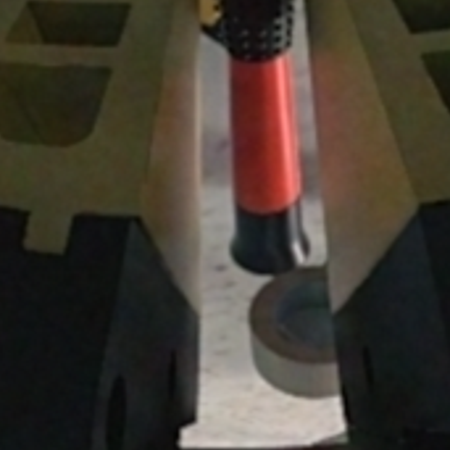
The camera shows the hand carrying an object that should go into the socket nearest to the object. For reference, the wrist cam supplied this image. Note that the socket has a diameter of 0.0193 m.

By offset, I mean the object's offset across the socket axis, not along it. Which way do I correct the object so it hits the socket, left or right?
right

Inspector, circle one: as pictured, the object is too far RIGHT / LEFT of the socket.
Left

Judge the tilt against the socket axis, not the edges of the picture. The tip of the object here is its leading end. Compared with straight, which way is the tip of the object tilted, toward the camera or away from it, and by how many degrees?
Toward the camera, 4.4°

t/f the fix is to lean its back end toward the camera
true

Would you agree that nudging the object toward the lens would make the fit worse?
Yes
